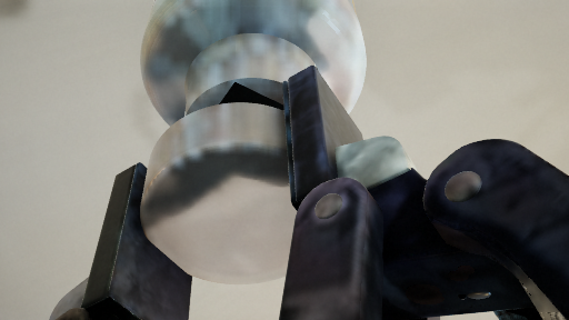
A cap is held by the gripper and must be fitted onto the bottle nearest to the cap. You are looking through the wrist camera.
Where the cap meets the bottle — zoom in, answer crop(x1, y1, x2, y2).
crop(40, 10, 350, 320)
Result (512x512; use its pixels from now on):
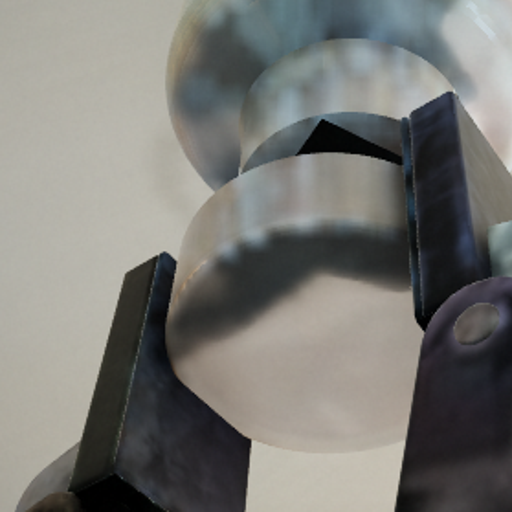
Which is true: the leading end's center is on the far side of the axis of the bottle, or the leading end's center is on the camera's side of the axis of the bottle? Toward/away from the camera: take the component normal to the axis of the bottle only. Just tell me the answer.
Far side
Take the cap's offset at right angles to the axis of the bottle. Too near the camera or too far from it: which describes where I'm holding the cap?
Too far from it.
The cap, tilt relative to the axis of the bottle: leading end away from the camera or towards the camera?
Away
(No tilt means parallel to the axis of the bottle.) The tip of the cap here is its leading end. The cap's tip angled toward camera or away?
away
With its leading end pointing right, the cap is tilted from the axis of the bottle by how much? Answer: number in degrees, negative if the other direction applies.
-1
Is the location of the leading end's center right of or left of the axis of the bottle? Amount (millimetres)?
2.4 mm left
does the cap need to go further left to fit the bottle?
no
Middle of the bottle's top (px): (351, 205)
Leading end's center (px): (332, 279)
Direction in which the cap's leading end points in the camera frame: [-0.05, -0.63, 0.77]
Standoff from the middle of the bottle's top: 10.2 mm
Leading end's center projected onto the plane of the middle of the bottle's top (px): (334, 225)
